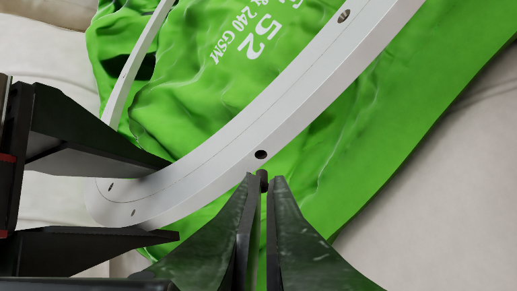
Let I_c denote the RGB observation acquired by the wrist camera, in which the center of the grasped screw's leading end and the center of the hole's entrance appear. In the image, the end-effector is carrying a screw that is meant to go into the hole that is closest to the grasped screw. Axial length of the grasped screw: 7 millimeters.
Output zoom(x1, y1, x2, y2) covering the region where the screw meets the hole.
zoom(210, 120, 310, 220)
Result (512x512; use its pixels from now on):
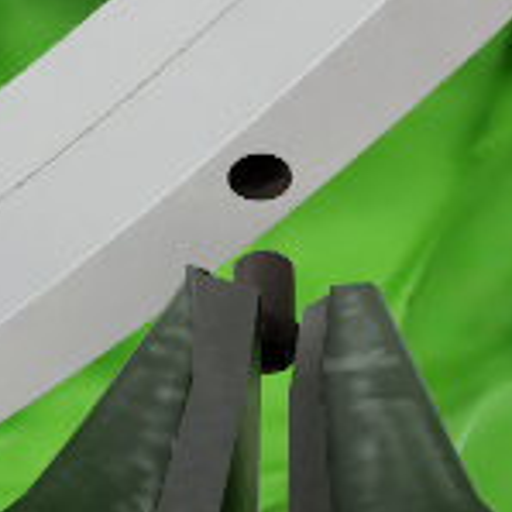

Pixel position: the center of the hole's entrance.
[260, 177]

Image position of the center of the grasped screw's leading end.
[263, 271]

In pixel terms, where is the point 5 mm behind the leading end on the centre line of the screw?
[264, 329]

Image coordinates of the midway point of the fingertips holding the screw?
[271, 267]

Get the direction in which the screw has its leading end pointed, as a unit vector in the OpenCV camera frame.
[-0.01, -0.70, 0.71]

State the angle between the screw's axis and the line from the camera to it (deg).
48°

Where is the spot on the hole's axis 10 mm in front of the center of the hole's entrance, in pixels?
[263, 281]

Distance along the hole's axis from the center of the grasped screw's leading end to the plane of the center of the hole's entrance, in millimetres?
8.5 mm

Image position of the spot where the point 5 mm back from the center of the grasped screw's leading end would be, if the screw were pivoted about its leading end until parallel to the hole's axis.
[265, 327]

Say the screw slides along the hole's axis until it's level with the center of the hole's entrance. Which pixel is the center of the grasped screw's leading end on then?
[259, 183]

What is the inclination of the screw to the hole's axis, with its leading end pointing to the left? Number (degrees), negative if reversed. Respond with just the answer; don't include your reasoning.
-1

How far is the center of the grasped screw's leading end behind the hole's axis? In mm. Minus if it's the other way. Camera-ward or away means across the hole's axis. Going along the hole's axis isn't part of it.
0.6

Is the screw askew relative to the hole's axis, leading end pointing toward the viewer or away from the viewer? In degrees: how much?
Toward, 3°
